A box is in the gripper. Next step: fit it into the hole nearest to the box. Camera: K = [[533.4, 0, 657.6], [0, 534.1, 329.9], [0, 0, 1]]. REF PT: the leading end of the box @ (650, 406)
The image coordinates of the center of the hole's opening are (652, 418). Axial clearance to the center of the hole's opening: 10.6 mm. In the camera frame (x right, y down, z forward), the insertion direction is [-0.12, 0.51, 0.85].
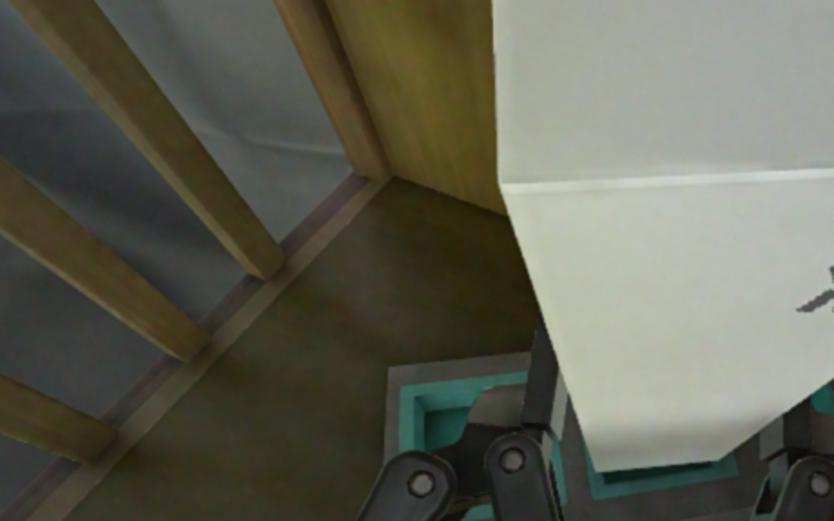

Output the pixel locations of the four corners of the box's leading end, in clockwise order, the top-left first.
(585, 355), (703, 346), (719, 460), (592, 472)

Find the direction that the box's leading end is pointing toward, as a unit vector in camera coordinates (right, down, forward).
[-0.07, 0.36, 0.93]

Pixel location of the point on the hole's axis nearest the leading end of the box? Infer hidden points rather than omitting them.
(655, 408)

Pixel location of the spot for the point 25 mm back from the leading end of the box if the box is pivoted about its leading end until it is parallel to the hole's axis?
(658, 378)

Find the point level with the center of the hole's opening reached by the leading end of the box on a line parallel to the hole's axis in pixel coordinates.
(647, 416)

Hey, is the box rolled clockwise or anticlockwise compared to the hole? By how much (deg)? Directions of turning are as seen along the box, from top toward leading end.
4° clockwise

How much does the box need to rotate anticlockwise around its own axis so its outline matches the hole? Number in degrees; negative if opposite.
+4

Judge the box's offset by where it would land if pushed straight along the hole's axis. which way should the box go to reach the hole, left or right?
right

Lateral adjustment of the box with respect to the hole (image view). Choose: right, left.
Right

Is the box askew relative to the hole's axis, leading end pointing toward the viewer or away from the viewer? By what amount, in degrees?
10° away

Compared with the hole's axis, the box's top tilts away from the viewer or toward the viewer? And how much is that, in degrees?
10° toward

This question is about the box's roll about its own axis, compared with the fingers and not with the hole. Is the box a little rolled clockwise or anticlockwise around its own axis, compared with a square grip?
Anticlockwise
